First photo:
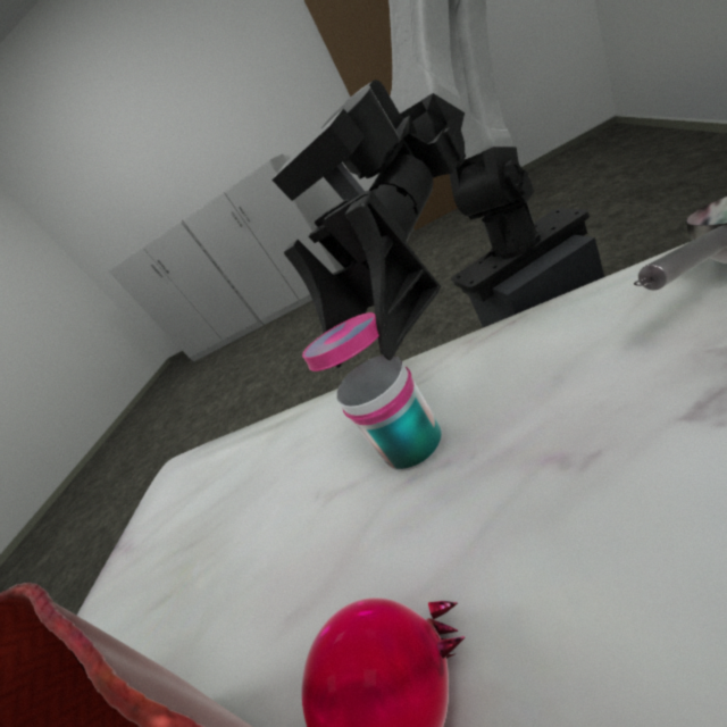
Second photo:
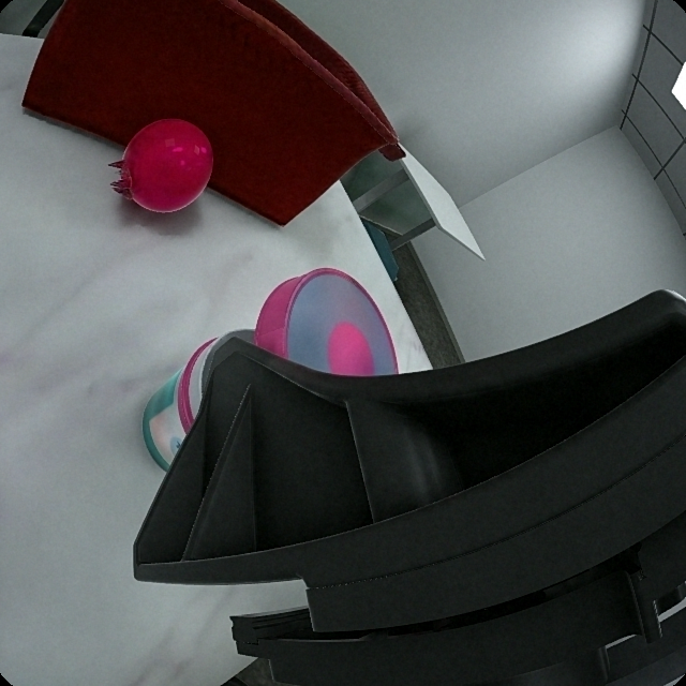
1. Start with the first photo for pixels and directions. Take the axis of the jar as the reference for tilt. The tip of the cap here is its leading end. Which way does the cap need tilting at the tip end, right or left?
Right

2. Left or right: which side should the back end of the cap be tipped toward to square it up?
Left

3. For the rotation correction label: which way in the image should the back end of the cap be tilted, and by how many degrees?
Left, 3.5°

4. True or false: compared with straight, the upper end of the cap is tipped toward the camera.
False

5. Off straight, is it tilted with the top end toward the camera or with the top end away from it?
Top away

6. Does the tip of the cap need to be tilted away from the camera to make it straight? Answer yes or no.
yes
